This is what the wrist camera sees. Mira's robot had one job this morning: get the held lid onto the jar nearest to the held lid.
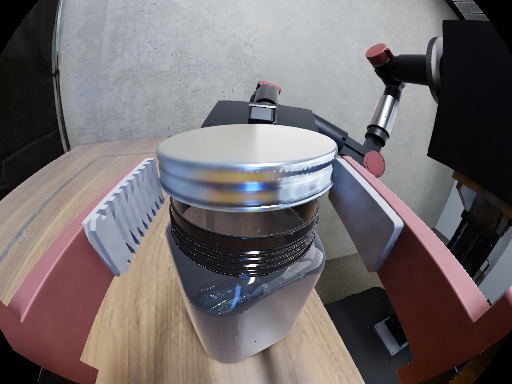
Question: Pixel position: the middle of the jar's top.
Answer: [245, 189]
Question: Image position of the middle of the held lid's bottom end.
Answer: [247, 167]
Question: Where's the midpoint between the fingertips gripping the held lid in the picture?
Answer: [244, 178]
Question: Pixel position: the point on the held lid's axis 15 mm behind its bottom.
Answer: [247, 137]
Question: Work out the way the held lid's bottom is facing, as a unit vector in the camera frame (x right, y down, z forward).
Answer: [0.00, 0.89, 0.46]
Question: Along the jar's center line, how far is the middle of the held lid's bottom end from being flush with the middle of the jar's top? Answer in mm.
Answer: 11.8 mm
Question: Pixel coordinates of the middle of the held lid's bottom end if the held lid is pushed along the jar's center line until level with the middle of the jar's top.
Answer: [245, 189]
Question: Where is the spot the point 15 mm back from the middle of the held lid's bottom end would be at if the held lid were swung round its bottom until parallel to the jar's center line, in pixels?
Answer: [249, 137]
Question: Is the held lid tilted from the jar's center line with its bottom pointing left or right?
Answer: Right
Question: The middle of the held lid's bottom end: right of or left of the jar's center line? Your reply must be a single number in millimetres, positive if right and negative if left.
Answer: +0.2
